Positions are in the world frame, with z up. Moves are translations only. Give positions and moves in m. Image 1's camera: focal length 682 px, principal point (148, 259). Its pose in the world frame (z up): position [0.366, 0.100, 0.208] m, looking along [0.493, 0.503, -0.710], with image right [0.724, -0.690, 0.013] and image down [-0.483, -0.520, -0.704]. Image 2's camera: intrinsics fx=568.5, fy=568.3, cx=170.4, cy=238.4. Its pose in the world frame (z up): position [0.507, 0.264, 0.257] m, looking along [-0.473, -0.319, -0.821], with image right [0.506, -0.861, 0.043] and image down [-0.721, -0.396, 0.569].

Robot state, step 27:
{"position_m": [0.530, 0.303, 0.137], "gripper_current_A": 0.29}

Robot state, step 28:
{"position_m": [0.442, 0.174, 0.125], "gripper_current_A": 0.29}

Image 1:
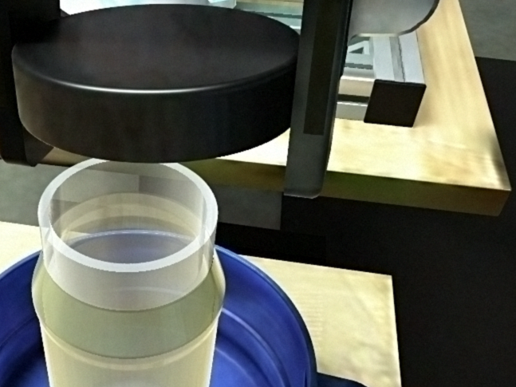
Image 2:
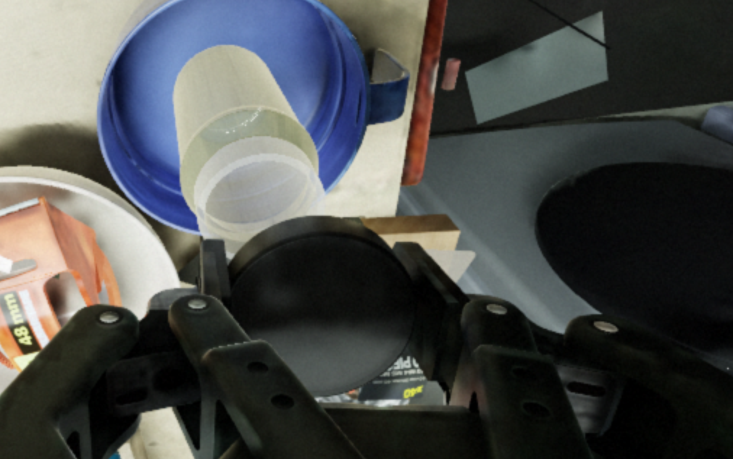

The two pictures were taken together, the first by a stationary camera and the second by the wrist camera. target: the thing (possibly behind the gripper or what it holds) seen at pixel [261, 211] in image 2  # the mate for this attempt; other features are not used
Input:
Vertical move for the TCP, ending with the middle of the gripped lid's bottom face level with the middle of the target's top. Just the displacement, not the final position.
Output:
[0.000, 0.000, -0.033]

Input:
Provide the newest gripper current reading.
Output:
0.29 A

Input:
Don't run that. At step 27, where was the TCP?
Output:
[0.530, 0.303, 0.137]
